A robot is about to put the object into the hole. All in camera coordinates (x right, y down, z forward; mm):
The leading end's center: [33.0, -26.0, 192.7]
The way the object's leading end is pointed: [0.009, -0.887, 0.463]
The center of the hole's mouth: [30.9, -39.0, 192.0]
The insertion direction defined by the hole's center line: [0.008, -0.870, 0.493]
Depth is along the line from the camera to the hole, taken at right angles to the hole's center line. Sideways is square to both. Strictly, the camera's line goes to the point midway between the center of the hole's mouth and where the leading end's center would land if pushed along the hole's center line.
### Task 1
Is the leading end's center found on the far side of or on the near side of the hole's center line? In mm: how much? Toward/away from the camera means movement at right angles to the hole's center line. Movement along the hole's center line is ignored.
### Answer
far side, 7.3 mm
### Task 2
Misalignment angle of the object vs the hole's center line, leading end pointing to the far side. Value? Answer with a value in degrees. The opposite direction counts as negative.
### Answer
-2
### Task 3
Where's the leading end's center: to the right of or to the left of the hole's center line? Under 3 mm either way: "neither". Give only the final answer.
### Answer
neither
